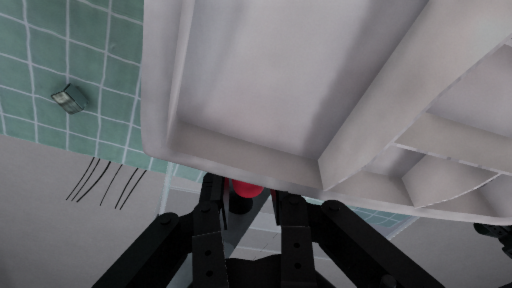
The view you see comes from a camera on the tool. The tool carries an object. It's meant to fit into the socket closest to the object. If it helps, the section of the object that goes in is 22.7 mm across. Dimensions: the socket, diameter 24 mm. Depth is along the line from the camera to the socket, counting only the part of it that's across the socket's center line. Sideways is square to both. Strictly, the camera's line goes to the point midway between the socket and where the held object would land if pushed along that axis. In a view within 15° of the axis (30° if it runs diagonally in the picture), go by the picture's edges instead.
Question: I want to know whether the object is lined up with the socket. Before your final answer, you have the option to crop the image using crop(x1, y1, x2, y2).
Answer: crop(190, 150, 290, 250)
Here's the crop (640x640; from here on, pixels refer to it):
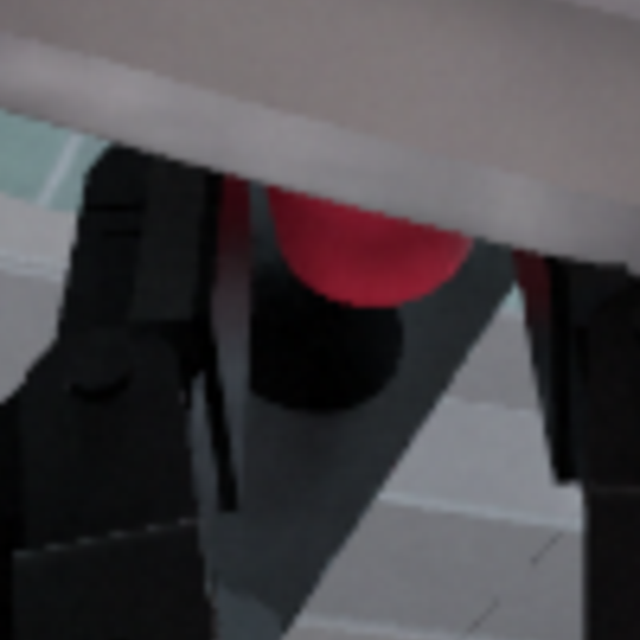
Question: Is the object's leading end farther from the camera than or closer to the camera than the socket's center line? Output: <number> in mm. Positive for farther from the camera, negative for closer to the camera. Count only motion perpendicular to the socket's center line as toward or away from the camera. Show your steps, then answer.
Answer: Leading end at (376, 233), socket at (302, 318)
Gap along the axis ≈ 19.1 mm
Pushed straight in, it lands at (321, 334)
Its miss has a component of 4.4 px closer to the camera
Scale that way ≈ 7.13 px/mm
Offset = 4.4 / 7.13 = 0.6 mm
Answer: -0.6
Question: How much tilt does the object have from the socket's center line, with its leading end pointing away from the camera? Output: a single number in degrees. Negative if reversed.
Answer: 10
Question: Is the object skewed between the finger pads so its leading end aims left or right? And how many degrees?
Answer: Hard to tell from this view: probably between 33 degrees left and 30 degrees right. A closer look or another angle would help.
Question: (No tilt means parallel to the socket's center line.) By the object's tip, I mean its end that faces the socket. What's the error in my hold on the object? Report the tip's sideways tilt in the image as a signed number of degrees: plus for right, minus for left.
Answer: 18°
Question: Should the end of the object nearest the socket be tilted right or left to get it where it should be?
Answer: left
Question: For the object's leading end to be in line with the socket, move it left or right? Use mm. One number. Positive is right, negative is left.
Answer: -2.7
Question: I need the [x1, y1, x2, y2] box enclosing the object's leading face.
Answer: [282, 159, 469, 312]
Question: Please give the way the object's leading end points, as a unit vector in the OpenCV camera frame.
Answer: [0.01, 0.70, 0.72]
